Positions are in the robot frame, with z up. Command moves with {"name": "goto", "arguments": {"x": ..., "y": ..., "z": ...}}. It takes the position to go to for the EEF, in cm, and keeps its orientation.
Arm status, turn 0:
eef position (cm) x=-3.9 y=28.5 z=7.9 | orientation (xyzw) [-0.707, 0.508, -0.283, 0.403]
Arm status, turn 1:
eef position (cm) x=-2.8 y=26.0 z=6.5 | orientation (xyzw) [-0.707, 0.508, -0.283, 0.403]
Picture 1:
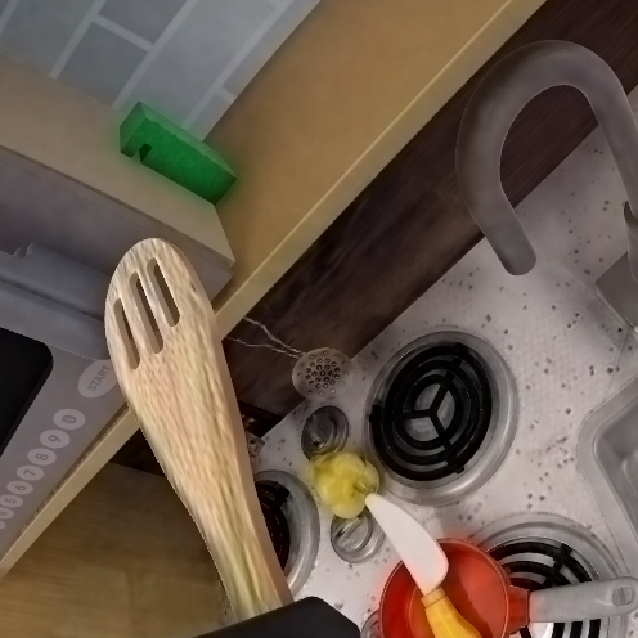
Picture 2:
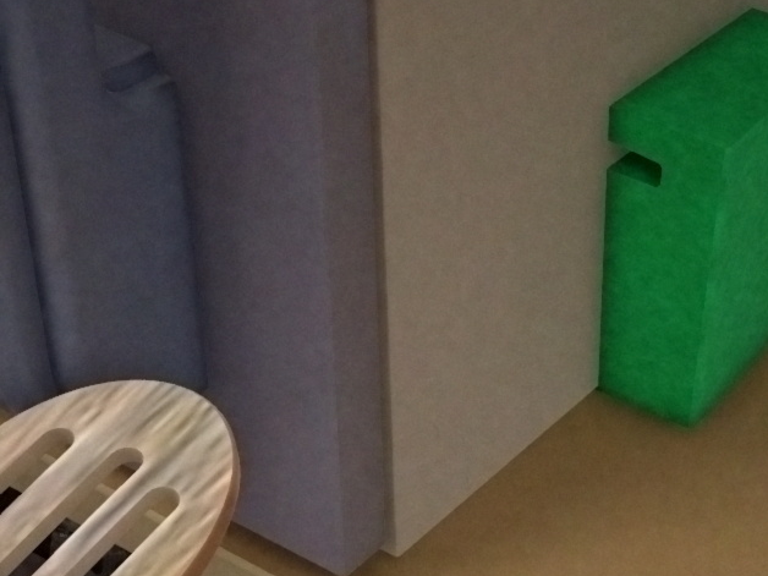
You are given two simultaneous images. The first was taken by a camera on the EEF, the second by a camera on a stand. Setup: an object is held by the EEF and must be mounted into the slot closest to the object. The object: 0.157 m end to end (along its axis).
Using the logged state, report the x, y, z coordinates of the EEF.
x=-2.8 y=26.0 z=6.5
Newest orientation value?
[-0.707, 0.508, -0.283, 0.403]
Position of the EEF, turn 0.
x=-3.9 y=28.5 z=7.9
